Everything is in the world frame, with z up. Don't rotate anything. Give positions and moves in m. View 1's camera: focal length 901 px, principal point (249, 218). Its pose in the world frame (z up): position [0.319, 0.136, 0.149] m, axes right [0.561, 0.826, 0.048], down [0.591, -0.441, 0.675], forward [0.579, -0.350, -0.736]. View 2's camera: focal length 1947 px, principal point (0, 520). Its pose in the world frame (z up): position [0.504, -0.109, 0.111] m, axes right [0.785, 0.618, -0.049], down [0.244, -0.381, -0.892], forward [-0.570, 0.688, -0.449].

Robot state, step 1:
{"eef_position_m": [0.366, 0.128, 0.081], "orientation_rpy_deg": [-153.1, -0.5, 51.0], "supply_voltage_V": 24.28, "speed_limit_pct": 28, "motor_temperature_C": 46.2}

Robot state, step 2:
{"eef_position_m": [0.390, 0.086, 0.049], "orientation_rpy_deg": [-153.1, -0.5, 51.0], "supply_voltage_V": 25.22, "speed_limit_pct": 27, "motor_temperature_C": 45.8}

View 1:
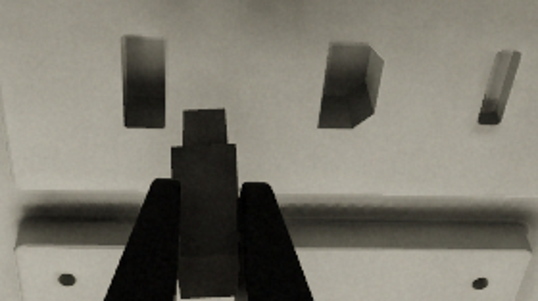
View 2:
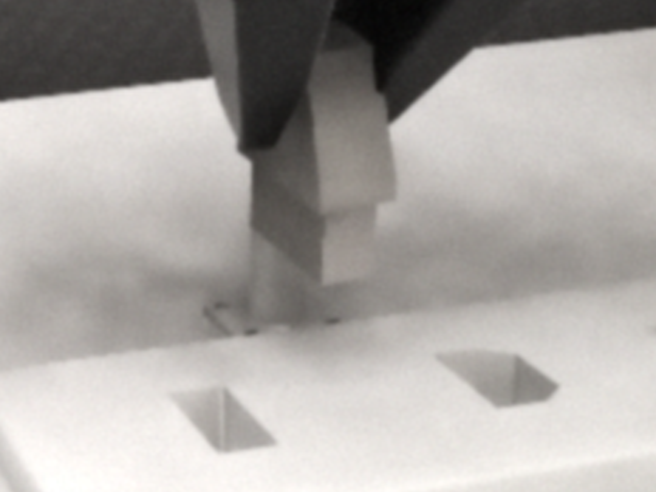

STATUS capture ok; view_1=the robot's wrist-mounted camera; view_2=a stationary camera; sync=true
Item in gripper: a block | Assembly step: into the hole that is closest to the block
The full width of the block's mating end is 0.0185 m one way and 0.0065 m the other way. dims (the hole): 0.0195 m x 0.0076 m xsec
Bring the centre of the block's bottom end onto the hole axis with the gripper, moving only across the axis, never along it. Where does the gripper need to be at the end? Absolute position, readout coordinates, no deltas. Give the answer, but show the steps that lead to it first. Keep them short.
Now at [0.390, 0.086, 0.049]
Move by [-0.006, -0.009, 0.000]
x: 0.390 - 0.006 = 0.384
y: 0.086 - 0.009 = 0.077
z: 0.049 + 0.000 = 0.049
=> [0.384, 0.077, 0.049]

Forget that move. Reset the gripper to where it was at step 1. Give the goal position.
[0.366, 0.128, 0.081]
